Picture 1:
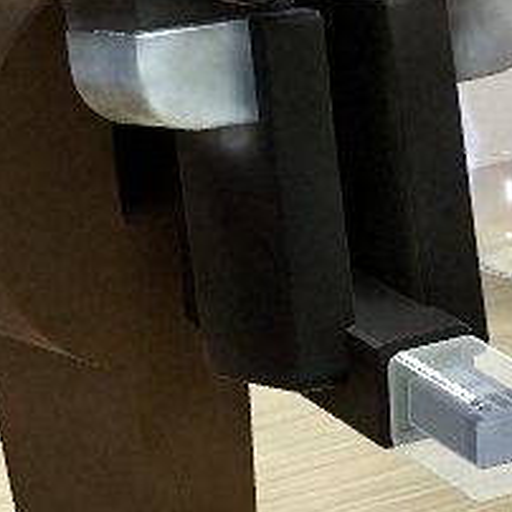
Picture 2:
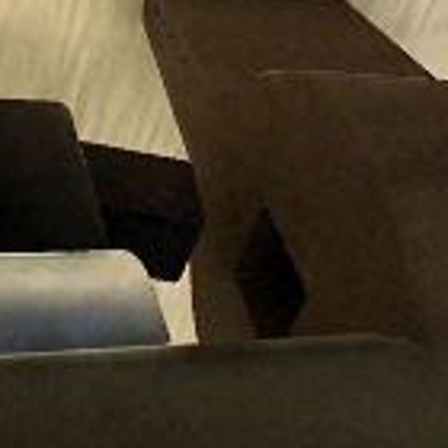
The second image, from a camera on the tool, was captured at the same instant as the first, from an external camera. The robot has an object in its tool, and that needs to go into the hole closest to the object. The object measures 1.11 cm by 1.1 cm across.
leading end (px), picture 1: (222, 260)
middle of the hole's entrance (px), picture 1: (165, 162)
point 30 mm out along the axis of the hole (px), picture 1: (307, 193)
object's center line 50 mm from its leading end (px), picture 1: (461, 407)
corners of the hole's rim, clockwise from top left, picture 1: (109, 119), (206, 97), (220, 205), (123, 227)
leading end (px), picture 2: (188, 221)
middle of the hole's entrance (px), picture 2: (266, 282)
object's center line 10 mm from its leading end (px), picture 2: (108, 207)
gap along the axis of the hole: 5.2 mm
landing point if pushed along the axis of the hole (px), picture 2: (227, 222)
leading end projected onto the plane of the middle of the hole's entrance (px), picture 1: (199, 254)
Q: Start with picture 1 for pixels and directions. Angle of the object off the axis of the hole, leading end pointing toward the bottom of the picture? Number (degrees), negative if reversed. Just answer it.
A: -9
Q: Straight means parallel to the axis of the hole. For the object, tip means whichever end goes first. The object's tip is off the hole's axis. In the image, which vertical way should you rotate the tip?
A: Down
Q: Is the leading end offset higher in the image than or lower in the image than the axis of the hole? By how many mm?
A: lower, 8.8 mm
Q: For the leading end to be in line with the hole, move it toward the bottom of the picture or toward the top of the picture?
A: up
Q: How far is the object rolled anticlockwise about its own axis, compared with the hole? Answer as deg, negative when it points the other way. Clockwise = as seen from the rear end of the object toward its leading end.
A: +1
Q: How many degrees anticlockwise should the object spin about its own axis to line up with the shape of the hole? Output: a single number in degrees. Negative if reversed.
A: -1
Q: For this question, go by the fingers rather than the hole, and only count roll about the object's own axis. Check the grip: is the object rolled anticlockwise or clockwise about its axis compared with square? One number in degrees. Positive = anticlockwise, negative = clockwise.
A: +2
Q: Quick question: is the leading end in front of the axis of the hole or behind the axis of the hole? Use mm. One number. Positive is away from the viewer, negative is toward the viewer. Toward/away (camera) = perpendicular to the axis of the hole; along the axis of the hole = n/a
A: +6.8
